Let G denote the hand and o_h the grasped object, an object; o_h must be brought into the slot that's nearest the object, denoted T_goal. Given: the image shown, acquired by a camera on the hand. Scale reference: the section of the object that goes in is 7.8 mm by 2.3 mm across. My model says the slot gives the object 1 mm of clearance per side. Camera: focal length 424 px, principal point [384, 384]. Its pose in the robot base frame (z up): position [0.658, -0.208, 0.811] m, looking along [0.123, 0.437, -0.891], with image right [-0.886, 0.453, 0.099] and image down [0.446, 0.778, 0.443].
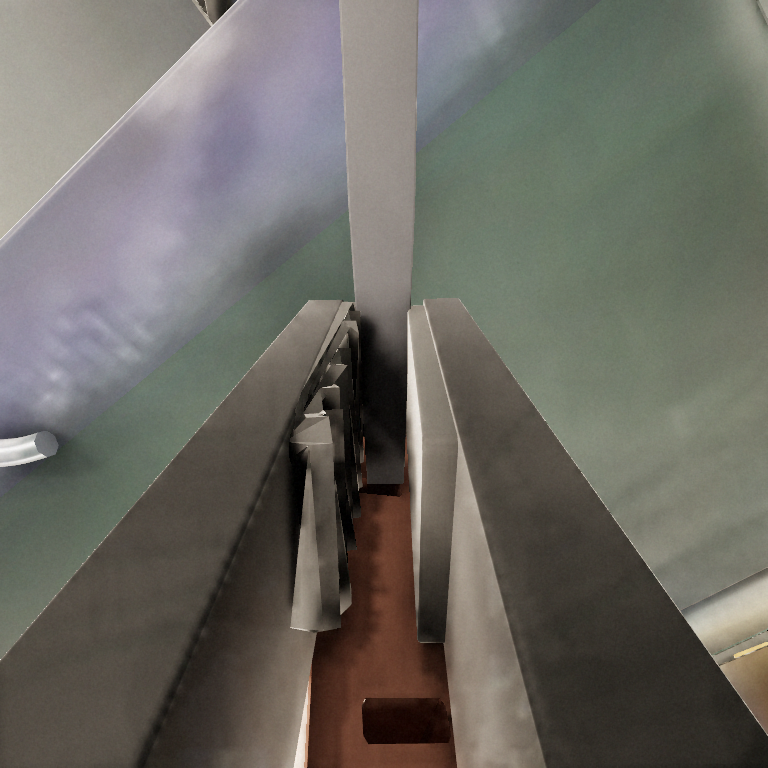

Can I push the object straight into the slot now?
Not yet. Tilt the object's rear end 14° right and 12° to the near side, pivoting on its leading end. Twist it 8° counterclockwise, as seen from its rear end. Move the object 1.5 mm left. Then slide it straight in.

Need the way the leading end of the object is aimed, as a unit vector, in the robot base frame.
[0.46, 0.85, 0.25]

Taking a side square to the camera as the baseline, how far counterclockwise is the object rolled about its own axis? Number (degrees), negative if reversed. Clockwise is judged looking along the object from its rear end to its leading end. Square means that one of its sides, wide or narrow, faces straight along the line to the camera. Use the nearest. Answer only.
0

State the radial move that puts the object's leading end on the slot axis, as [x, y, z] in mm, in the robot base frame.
[1.3, -1.0, 0.2]

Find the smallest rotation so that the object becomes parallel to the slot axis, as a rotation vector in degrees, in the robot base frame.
[-11, 9, -11]

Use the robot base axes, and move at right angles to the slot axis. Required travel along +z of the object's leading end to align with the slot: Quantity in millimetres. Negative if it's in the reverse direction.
+0.2
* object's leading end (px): [385, 481]
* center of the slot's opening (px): [375, 486]
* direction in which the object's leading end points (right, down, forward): [0.01, 0.98, 0.20]
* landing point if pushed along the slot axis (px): [384, 486]
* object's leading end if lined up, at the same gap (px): [377, 481]
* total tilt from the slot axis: 18°
